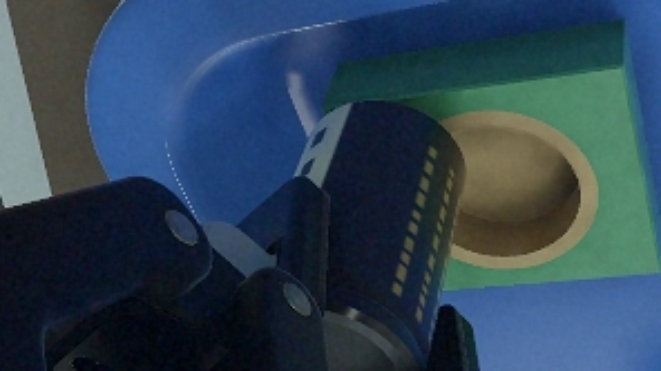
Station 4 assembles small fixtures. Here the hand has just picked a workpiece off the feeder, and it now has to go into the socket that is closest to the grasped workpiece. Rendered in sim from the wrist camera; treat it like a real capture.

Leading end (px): (386, 164)
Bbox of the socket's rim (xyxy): [413, 125, 580, 256]
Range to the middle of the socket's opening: 21.6 cm
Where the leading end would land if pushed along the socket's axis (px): (388, 154)
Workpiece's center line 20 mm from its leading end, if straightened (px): (365, 233)

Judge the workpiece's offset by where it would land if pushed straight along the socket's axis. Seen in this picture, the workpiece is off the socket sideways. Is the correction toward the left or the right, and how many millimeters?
Toward the right, 21 mm

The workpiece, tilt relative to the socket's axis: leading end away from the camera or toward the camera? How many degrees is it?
1° toward

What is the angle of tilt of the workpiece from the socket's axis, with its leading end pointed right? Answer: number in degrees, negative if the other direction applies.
1

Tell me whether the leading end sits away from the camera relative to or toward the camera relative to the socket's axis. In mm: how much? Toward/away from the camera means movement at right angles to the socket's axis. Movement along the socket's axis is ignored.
4 mm toward
